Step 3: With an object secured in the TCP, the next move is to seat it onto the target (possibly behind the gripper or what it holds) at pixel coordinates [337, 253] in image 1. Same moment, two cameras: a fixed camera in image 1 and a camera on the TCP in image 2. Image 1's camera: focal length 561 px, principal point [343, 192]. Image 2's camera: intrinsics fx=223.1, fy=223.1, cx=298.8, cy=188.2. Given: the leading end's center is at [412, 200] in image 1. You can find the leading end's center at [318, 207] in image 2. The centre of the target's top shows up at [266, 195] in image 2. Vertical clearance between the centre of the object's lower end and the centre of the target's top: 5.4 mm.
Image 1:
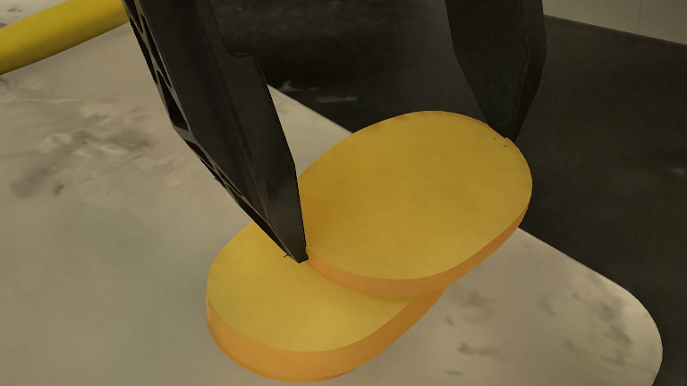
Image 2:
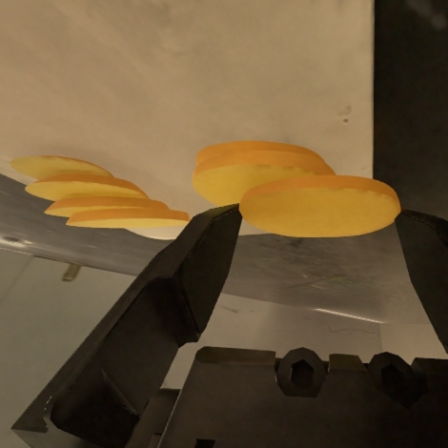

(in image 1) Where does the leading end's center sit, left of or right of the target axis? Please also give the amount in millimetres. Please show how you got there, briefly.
Leading end at [412, 200], target at [337, 253]
Gap along the axis ≈ 5.4 mm
Pushed straight on, it lands at [410, 212]
Its miss has a component of 68.7 px right
Scale that way ≈ 3.62 px/mm
Offset = 68.7 / 3.62 = 19.0 mm
Final answer: 19.0 mm right
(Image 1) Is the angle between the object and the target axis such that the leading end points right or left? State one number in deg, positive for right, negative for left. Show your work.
Leading end at [412, 200]
10 mm back along its center line: [417, 175]
If it were straight, that would be at [416, 175]
The difference has a component of 0.8 px right
At about 3.79 px/mm, that's 0.8 / 3.79 = 0.2 mm
Its back end leans asin(0.2 / 10) = 1° that way, so its leading end points left
Final answer: -1
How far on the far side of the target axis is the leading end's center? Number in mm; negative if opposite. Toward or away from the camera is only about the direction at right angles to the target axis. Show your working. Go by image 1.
Image 1: leading end at [412, 200], target at [337, 253]
Image 2: leading end at [318, 207], target at [266, 195]
Let g be the gap along the axis, d the offset away from image 1's camera, and s the offset to the right in image 1
s ≈ 19.0 mm
In image 1 it looks 15.0 mm out along the axis: 0.59 g + 0.8 d - 0.09 s = 15.0
In image 2 it looks 2.2 mm out along the axis: 0.86 g - 0.44 d + 0.26 s = 2.2
Solving: g = 5.4 mm, d = 16.9 mm
Final answer: 16.9
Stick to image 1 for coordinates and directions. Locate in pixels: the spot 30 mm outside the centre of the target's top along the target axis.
[339, 175]
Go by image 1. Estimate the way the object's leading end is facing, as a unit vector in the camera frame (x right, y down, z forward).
[-0.04, 0.67, 0.74]
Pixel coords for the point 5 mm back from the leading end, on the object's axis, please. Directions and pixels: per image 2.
[318, 216]
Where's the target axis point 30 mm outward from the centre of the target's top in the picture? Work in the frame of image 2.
[258, 256]
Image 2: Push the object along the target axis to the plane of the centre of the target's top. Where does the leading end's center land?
[318, 197]
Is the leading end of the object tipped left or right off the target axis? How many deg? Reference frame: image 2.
1° left
